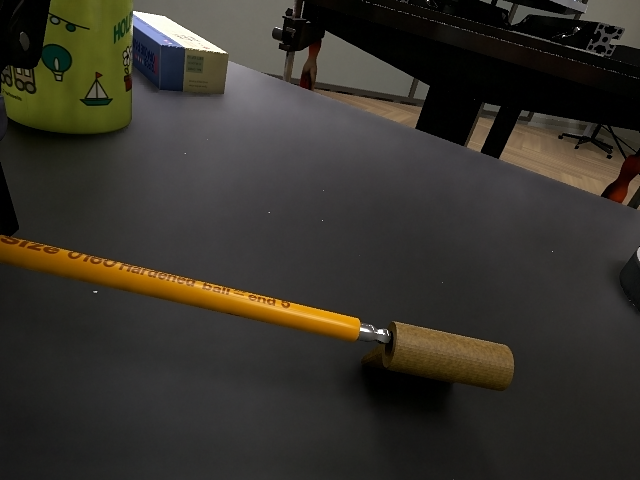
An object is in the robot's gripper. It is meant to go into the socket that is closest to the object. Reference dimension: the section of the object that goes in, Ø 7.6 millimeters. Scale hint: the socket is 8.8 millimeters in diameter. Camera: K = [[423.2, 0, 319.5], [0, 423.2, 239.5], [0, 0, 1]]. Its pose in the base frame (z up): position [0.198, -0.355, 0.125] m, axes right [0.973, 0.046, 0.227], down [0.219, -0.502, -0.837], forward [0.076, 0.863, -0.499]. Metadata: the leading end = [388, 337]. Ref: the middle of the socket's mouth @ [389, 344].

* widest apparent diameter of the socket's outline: 27 px
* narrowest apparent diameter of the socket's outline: 7 px
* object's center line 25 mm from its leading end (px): [315, 321]
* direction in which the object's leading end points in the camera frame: [0.95, 0.25, 0.17]
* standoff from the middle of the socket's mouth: 1.0 mm
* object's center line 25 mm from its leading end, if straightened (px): [314, 322]

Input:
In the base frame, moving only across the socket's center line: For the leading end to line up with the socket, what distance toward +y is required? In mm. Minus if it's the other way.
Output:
0.3

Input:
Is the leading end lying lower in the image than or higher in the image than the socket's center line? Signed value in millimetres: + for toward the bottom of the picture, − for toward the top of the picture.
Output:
-2.0

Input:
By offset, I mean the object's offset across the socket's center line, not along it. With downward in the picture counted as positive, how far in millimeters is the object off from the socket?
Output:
-2.0 mm

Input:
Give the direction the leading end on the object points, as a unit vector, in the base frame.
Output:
[1.00, 0.06, -0.07]

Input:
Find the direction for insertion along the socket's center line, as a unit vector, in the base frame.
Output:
[1.00, 0.00, 0.00]

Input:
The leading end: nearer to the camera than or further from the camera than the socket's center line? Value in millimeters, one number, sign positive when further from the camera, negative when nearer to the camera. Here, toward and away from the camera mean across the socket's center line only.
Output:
-2.2

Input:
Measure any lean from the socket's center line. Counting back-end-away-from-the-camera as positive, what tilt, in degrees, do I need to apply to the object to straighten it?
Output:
5 degrees

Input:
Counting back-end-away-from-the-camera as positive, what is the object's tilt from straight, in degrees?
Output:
-5 degrees

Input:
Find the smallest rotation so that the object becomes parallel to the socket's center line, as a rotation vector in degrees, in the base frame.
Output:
[0, -4, -4]

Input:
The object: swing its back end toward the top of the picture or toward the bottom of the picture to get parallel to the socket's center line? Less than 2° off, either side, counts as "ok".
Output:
ok
